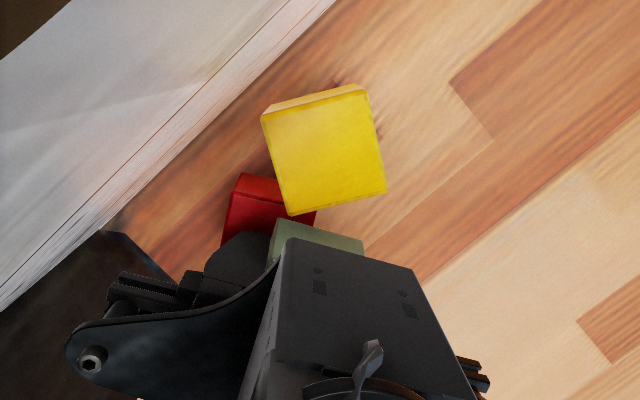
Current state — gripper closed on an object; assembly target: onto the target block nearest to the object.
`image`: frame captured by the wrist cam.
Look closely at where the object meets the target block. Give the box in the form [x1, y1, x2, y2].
[170, 110, 460, 400]
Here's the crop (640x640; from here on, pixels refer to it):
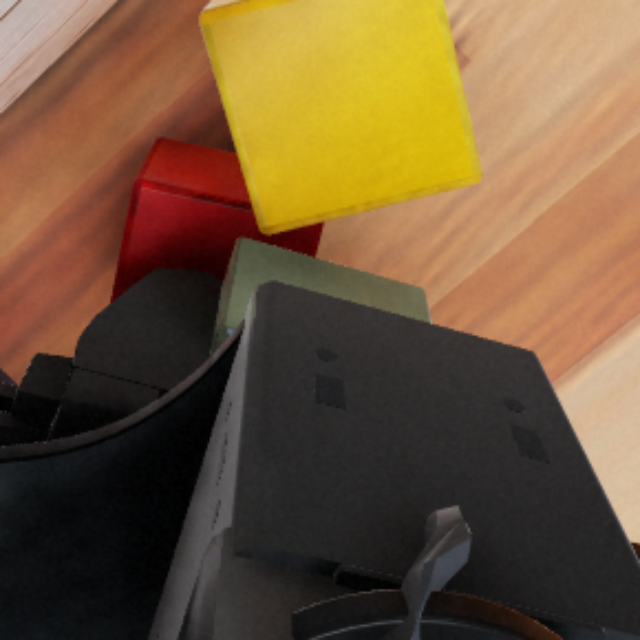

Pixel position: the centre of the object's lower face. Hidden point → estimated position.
[304, 344]

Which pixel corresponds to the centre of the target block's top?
[211, 287]

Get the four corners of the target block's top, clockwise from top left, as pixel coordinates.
[132, 178], [325, 219], [284, 389], [99, 352]

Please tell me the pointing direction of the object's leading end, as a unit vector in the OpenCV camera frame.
[-0.01, -0.36, 0.93]

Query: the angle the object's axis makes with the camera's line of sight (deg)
29°

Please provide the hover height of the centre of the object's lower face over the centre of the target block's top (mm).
8.2 mm

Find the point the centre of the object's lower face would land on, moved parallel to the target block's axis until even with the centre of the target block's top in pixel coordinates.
[304, 323]

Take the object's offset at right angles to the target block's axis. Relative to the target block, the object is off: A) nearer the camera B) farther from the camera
B

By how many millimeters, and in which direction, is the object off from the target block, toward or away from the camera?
4.9 mm away from the camera

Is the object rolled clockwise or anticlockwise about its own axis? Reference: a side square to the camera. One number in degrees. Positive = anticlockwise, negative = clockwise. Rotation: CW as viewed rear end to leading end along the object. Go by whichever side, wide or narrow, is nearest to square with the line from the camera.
-15

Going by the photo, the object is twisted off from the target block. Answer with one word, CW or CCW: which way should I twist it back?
CCW

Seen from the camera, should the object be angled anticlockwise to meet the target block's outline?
Yes

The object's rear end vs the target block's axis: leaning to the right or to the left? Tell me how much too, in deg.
left, 1°
